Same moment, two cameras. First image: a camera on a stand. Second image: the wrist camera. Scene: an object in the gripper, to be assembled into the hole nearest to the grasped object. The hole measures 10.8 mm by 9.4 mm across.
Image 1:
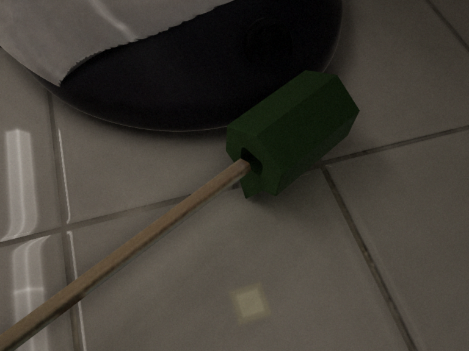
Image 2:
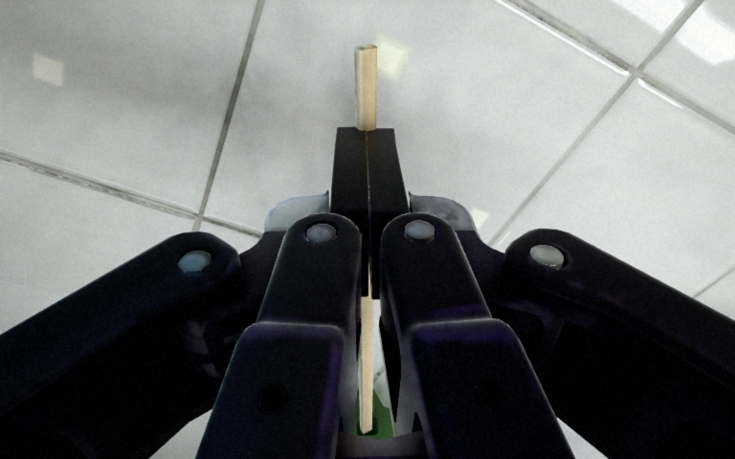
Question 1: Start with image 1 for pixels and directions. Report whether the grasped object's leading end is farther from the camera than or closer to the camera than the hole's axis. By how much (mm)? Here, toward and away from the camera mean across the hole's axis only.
closer, 3.0 mm

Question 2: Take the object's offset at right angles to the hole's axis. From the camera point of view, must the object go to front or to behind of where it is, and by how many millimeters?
To behind, 3.0 mm

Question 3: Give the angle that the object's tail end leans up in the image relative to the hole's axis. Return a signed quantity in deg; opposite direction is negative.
1

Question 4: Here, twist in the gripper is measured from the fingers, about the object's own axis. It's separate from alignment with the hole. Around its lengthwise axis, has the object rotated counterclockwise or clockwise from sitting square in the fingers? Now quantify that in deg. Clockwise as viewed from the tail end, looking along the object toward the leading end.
counterclockwise, 26 degrees

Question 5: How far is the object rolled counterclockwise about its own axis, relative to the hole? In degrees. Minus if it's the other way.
26

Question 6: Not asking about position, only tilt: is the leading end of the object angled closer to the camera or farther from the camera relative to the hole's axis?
farther
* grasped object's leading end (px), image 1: [245, 164]
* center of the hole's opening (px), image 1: [251, 161]
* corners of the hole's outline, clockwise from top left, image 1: [241, 145], [263, 164], [260, 178], [240, 159]
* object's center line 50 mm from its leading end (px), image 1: [125, 254]
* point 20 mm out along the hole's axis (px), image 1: [209, 194]
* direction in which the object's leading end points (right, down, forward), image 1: [0.73, -0.55, 0.41]
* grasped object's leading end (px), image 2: [365, 428]
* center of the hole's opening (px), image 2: [367, 426]
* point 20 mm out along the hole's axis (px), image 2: [367, 405]
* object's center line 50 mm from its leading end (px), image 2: [365, 374]
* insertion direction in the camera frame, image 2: [0.00, 0.77, 0.63]
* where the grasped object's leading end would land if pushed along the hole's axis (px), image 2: [366, 432]
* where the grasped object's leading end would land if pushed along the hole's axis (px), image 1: [253, 158]
